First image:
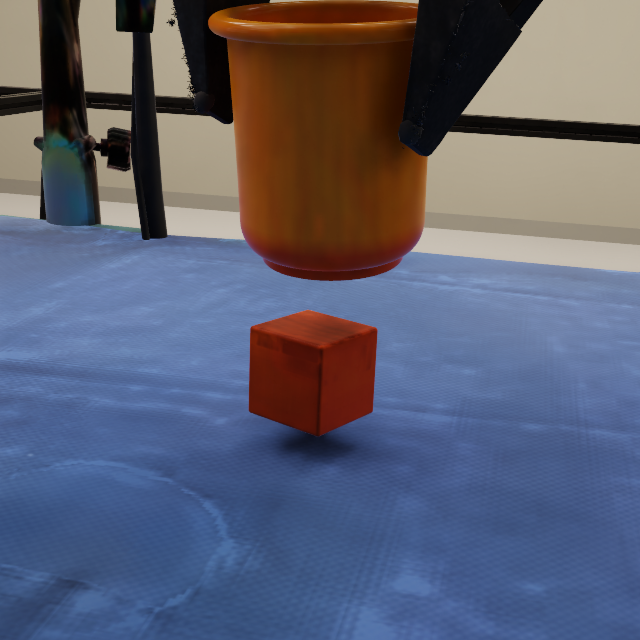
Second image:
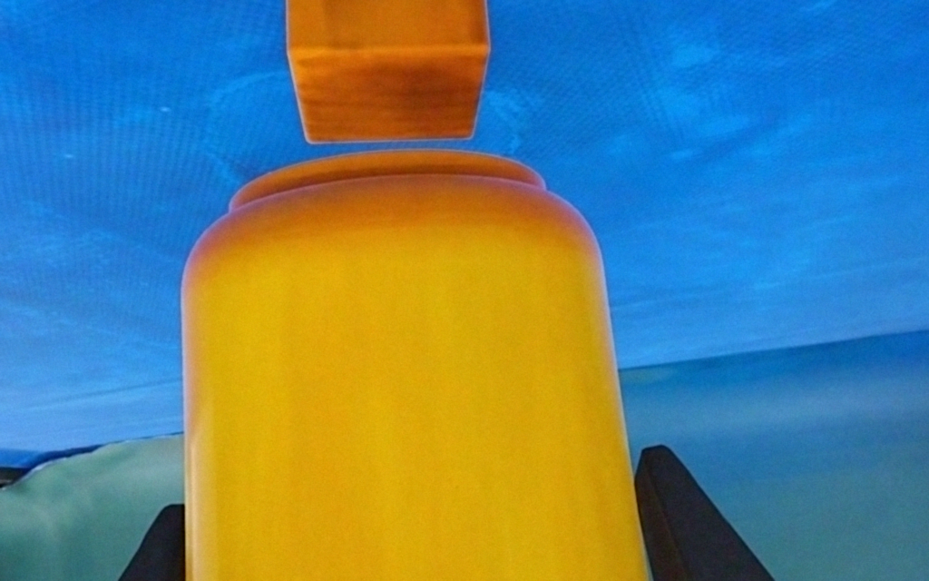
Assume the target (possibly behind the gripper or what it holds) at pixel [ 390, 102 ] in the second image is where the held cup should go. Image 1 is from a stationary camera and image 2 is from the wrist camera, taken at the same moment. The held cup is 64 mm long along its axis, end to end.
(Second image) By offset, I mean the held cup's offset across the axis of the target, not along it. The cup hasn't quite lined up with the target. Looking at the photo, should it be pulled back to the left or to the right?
It should be pulled back to the right.
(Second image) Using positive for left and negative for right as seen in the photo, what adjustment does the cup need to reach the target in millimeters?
-0.8 mm
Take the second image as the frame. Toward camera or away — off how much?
7.8 mm toward the camera.
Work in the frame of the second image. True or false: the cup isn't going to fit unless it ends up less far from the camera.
False
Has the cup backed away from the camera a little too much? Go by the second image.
No
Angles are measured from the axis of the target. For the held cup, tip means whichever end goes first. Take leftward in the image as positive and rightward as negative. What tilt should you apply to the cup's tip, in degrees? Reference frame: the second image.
-1.5°
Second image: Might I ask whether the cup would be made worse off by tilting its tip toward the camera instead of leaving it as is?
Yes
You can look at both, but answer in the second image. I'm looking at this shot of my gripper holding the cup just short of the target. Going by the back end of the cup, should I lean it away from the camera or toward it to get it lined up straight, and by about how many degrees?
Toward the camera, 7.0°
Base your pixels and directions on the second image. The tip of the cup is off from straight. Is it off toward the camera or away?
toward
